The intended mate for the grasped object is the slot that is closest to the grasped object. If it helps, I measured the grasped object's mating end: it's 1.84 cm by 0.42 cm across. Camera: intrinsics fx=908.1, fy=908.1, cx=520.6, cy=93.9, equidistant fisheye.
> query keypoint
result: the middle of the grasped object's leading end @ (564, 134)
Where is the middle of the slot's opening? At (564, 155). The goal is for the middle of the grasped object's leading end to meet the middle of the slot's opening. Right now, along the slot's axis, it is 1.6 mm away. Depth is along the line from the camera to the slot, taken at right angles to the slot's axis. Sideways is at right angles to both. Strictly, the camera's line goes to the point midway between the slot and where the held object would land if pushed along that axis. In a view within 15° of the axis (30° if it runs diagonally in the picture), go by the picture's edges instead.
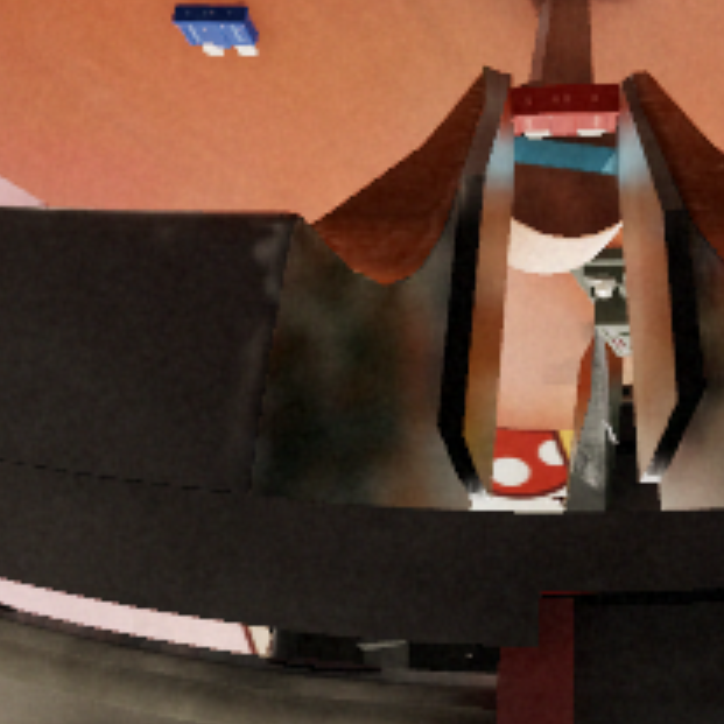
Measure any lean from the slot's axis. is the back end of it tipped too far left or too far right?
left
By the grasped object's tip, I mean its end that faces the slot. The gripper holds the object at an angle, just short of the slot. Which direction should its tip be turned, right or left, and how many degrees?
Left, 9 degrees
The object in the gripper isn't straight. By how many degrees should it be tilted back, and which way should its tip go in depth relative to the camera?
13°, tip toward the camera
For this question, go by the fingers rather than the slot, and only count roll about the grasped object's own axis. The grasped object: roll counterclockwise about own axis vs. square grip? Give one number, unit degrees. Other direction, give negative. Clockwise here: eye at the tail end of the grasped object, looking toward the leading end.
1
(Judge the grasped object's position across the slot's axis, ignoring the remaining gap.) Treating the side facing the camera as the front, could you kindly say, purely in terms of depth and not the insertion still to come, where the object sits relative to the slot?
Behind it
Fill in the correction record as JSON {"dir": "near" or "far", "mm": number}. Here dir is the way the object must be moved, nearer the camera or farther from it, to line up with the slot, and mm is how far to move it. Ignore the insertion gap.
{"dir": "near", "mm": 3}
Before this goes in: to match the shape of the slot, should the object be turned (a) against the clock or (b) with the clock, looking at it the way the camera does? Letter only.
b
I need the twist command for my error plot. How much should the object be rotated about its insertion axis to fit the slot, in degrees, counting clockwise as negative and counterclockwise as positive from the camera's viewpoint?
-5°
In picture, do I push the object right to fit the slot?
Yes
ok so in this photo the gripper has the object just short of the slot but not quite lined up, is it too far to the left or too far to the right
too far to the left
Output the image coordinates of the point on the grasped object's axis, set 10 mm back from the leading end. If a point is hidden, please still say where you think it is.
(562, 117)
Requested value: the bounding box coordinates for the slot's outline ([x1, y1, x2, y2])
[512, 136, 614, 173]
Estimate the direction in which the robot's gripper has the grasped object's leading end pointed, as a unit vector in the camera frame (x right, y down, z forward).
[0.07, 0.34, 0.94]
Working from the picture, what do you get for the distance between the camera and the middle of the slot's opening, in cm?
16.8 cm
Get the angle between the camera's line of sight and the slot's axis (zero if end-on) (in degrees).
27
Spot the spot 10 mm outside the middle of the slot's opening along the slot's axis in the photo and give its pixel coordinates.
(576, 132)
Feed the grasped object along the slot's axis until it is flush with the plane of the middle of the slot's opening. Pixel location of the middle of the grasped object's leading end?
(562, 138)
